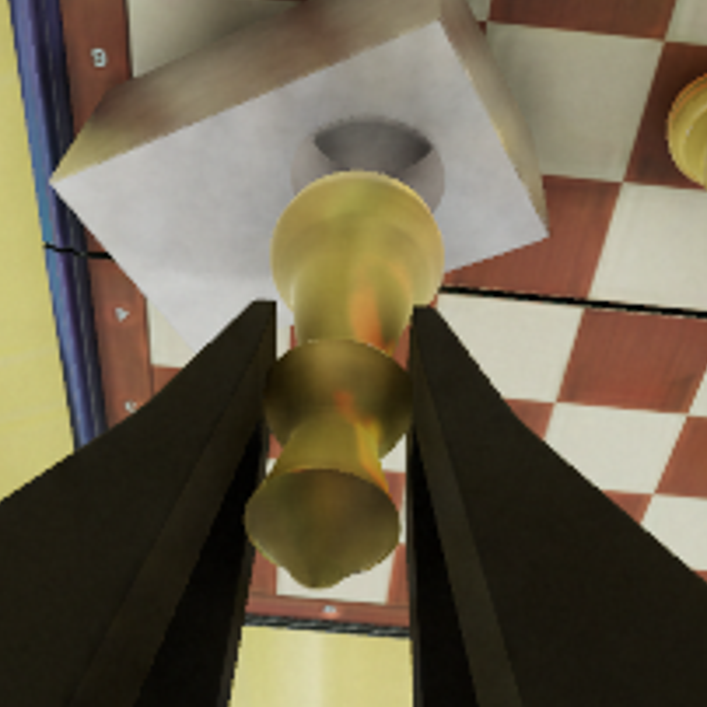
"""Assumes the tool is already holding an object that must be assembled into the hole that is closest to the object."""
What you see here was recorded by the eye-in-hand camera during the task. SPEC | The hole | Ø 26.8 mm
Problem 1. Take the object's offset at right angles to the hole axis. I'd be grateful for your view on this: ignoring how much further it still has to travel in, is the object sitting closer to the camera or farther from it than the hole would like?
closer
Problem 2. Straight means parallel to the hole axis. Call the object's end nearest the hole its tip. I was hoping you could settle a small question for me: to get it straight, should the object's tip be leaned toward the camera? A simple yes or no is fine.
Yes
